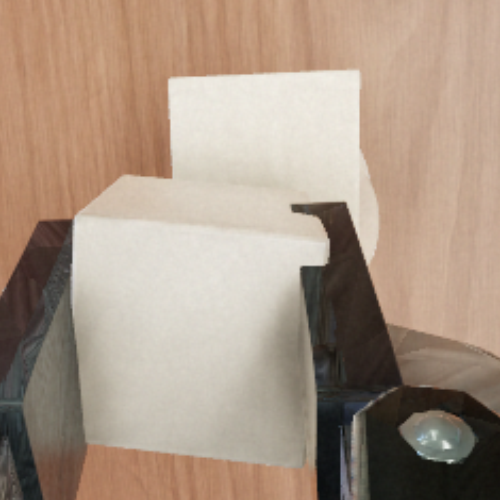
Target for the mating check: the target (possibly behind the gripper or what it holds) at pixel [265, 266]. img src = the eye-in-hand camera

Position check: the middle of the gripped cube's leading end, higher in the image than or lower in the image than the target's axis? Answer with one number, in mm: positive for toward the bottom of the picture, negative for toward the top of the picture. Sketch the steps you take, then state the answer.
Leading end at (207, 271), target at (265, 266)
Gap along the axis ≈ 4.6 mm
Pushed straight on, it lands at (210, 264)
Its miss has a component of 0.0 px toward the top of the picture
Scale that way ≈ 6.0 px/mm
Offset = 0.0 / 6.0 = 0.0 mm
Final answer: 0.0

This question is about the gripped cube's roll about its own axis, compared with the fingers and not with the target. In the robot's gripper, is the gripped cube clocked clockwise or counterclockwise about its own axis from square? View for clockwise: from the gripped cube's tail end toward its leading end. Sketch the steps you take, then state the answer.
Across its leading end, its midline runs from (116, 262) to (301, 280)
Square in the fingers, that would run from (117, 275) to (301, 267)
So it's rolled about 8° clockwise
Final answer: clockwise

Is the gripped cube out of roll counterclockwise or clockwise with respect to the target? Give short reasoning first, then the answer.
Across its leading end, its midline runs from (116, 262) to (301, 280)
Matched to the target, that would run from (116, 273) to (301, 269)
So it's rolled about 7° clockwise
Final answer: clockwise
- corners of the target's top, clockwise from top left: (166, 77), (361, 67), (358, 442), (183, 437)
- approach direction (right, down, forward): [0.14, -0.20, 0.97]
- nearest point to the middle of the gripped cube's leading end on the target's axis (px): (265, 273)
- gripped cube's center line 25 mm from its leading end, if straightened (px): (190, 325)
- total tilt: 2°
